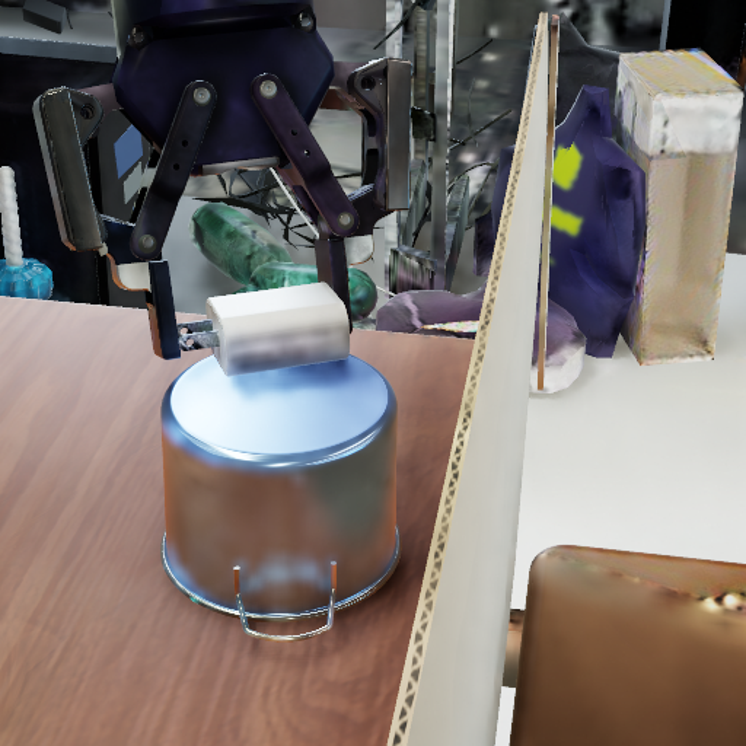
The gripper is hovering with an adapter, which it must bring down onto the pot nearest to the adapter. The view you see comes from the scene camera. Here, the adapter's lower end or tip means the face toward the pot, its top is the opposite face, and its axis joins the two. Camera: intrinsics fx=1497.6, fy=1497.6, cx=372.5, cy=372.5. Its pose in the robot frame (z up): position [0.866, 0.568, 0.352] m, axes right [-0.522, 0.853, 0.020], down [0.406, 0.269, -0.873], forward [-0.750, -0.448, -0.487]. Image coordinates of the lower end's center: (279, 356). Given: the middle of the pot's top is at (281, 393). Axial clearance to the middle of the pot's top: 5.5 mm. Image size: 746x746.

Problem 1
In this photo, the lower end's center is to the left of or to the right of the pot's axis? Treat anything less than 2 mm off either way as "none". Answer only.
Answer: none
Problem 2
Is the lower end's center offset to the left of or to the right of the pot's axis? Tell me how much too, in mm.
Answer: Left, 1 mm
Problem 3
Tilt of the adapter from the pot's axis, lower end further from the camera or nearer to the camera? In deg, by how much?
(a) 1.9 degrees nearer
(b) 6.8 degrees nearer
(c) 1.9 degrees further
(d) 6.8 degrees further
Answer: b
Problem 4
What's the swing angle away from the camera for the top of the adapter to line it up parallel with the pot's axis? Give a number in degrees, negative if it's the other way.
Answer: -6.8
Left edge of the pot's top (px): (166, 395)
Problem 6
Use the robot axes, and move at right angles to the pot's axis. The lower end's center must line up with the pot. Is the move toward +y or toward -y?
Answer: +y
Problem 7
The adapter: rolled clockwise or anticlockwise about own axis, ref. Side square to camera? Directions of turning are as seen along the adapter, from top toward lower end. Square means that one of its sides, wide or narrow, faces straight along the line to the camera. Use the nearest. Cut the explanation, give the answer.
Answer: Anticlockwise
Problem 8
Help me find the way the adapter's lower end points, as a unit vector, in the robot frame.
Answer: [0.07, 0.11, -0.99]
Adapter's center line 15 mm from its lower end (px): (276, 320)
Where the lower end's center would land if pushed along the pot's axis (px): (279, 369)
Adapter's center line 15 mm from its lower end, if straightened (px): (278, 321)
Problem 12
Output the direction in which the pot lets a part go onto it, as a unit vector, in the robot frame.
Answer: [0.00, 0.00, -1.00]
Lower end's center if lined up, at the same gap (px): (281, 381)
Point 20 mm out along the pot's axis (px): (281, 347)
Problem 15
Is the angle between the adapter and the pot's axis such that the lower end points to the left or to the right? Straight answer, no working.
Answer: Right
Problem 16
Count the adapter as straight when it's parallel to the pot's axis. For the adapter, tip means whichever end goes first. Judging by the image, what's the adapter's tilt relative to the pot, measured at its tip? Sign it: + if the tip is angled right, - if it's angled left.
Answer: 3.1°
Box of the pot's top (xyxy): [167, 340, 393, 455]
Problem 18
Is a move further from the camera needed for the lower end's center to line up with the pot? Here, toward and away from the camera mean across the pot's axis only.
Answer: No
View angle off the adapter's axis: 68.3 degrees
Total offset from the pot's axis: 19 mm
